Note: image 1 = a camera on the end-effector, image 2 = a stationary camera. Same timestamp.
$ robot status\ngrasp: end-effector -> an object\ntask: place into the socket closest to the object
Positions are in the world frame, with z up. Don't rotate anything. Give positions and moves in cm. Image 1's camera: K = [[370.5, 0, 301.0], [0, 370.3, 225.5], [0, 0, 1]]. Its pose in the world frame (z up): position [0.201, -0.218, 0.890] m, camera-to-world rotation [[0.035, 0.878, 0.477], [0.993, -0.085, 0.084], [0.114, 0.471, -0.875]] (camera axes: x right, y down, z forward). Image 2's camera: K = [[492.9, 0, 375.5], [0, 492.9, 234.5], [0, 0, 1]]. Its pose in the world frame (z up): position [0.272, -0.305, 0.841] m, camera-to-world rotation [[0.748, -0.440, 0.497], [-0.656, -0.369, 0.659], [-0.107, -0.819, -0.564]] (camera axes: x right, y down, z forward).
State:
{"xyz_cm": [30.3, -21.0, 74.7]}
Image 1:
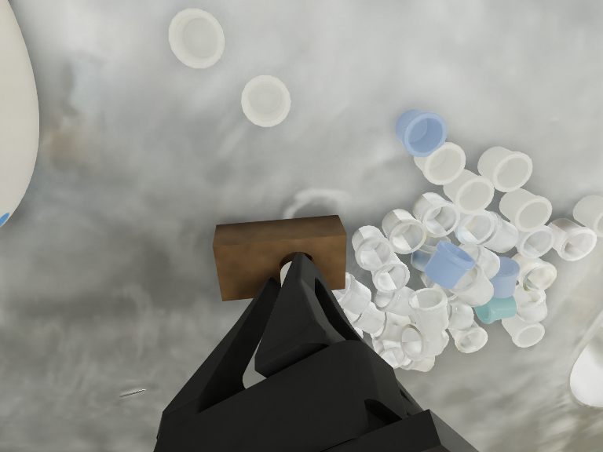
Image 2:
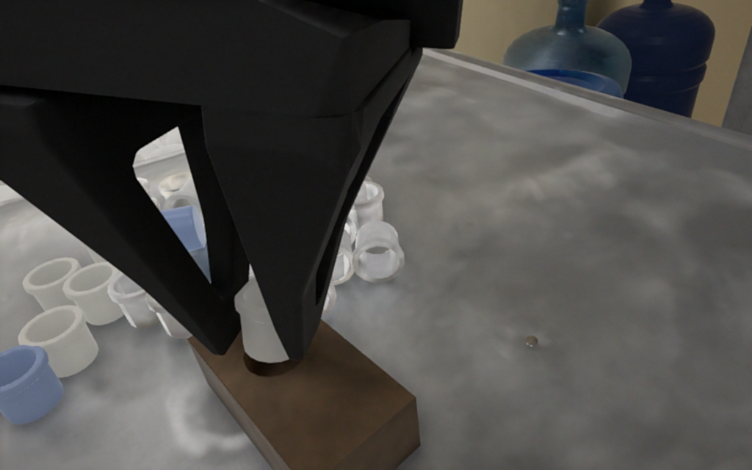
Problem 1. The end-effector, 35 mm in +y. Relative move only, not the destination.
[0.0, 3.5, 0.0]
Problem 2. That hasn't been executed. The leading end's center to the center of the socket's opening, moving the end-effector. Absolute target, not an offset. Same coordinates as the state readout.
[30.3, -21.0, 74.4]
